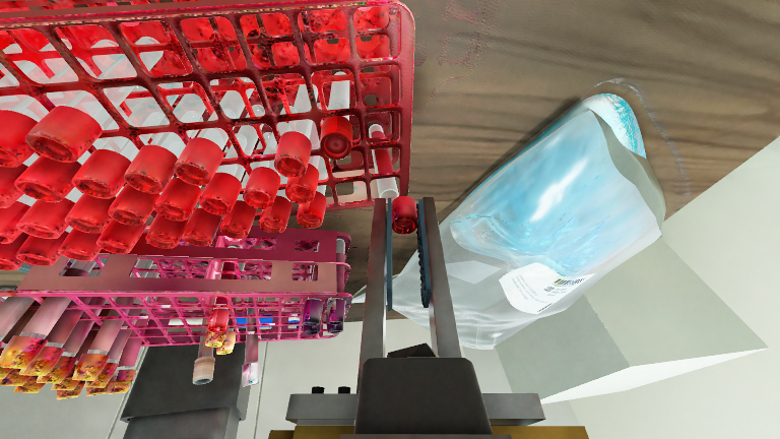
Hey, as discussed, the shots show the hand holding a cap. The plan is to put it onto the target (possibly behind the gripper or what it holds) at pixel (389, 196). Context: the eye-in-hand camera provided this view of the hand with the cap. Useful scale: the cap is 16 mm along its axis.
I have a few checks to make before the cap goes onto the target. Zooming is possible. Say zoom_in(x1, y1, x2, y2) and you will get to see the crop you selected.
zoom_in(340, 160, 450, 270)
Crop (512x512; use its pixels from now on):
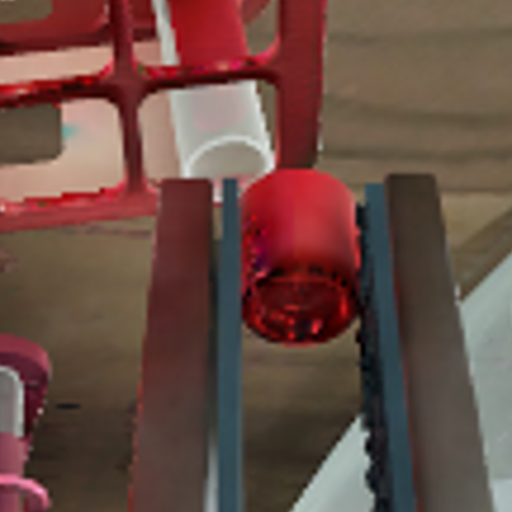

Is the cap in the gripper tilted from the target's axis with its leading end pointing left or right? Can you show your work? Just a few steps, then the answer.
Leading end at [296, 209]
10 mm back along its center line: [298, 270]
If it were straight, that would be at [311, 269]
The difference has a component of 12.7 px left
At about 8.6 px/mm, that's 12.7 / 8.6 = 1.5 mm
Its rear end leans asin(1.5 / 10) = 9° that way, so its leading end points right
Answer: Right

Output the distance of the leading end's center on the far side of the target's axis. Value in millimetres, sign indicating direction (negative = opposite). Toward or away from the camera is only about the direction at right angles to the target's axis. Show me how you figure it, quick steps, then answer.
Leading end at [296, 209], target at [228, 170]
Gap along the axis ≈ 5.5 mm
Pushed straight on, it lands at [288, 178]
Its miss has a component of 20.9 px away from the camera
Scale that way ≈ 5.71 px/mm
Offset = 20.9 / 5.71 = 3.7 mm
Answer: 3.7

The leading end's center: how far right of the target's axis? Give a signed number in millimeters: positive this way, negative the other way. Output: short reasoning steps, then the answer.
Leading end at [296, 209], target at [228, 170]
Gap along the axis ≈ 5.5 mm
Pushed straight on, it lands at [288, 178]
Its miss has a component of 56.1 px right
Scale that way ≈ 8.12 px/mm
Offset = 56.1 / 8.12 = 6.9 mm
Answer: 6.9
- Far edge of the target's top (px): [236, 201]
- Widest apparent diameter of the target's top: 93 px
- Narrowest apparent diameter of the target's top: 66 px
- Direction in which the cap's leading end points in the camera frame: [0.00, -0.75, 0.66]
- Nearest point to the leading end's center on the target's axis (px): [235, 202]
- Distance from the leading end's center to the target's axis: 7.8 mm
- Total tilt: 9°
